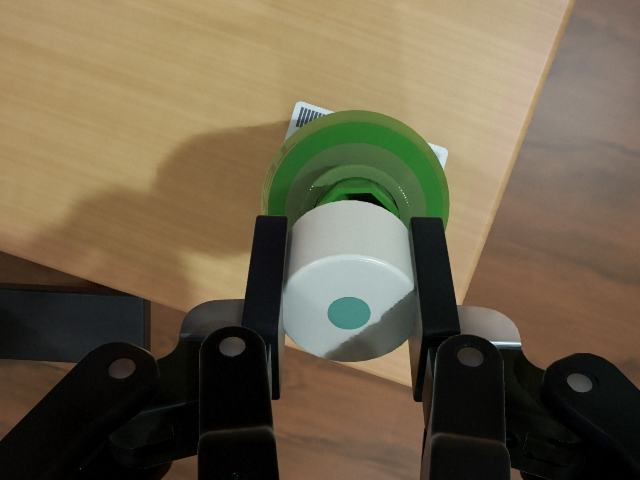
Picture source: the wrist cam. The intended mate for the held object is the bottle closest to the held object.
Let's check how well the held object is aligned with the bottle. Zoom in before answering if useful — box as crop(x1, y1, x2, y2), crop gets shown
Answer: crop(250, 130, 480, 360)
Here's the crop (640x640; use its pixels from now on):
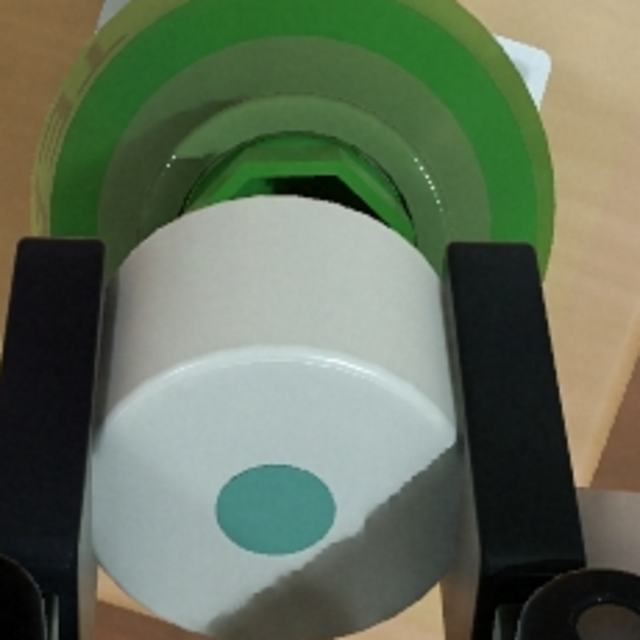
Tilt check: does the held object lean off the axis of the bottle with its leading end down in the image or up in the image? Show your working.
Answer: Leading end at [274, 342]
20 mm back along its center line: [275, 504]
If it were straight, that would be at [274, 391]
The difference has a component of 120.1 px down in the image
At about 13.19 px/mm, that's 120.1 / 13.19 = 9.1 mm
Its tail end leans asin(9.1 / 20) = 27° that way, so its leading end points up in the image
=> Up
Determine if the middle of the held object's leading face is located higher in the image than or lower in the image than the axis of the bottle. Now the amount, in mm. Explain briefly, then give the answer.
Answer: Leading end at [274, 342], bottle at [296, 279]
Gap along the axis ≈ 32.4 mm
Pushed straight on, it lands at [275, 282]
Its miss has a component of 3.6 px down in the image
Scale that way ≈ 10.14 px/mm
Offset = 3.6 / 10.14 = 0.4 mm
=> Lower, 0.4 mm
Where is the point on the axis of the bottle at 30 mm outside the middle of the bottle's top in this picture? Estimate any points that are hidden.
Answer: [299, 333]
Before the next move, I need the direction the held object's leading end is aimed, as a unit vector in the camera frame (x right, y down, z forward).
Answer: [0.03, -0.59, 0.80]
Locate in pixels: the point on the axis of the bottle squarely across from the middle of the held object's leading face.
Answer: [299, 338]
